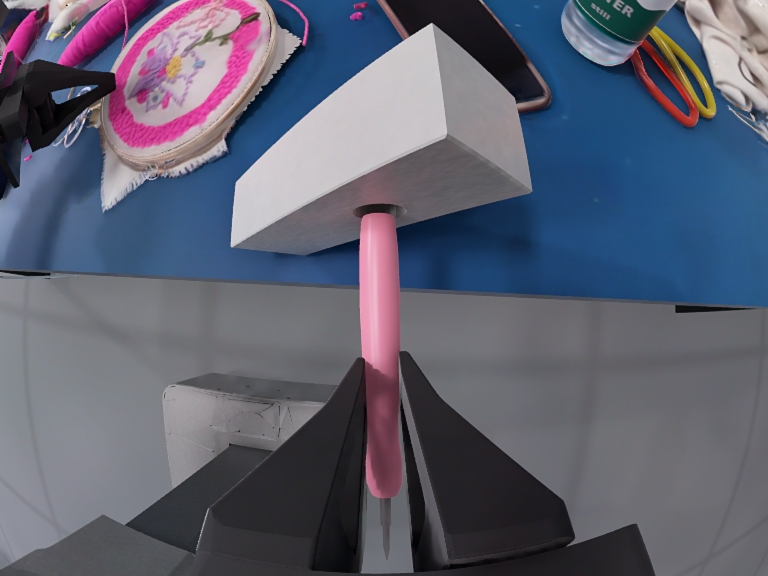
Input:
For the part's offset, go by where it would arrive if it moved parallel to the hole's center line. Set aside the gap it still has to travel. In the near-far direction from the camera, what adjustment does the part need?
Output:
Move it nearer the camera.
